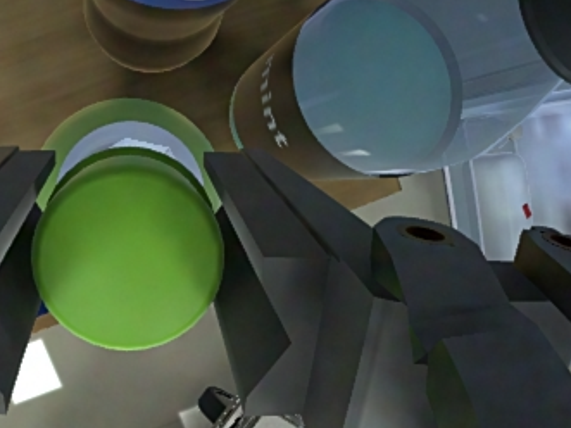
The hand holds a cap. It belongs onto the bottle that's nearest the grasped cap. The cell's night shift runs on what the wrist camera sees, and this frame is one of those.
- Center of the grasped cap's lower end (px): (129,232)
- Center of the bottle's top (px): (135,194)
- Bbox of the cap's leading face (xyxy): [43, 146, 214, 314]
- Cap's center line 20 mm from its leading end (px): (127,259)
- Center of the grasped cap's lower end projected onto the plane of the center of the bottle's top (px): (126,225)

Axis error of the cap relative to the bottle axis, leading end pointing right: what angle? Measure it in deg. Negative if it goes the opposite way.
2

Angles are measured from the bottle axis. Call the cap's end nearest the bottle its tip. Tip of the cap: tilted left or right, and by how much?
Right by 2°

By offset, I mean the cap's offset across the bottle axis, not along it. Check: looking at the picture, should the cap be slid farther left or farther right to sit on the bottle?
Farther right

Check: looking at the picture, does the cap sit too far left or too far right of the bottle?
Too far left

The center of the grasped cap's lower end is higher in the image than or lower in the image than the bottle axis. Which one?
Lower

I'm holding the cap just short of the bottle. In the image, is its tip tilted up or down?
Up

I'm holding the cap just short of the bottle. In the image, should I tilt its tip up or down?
Down
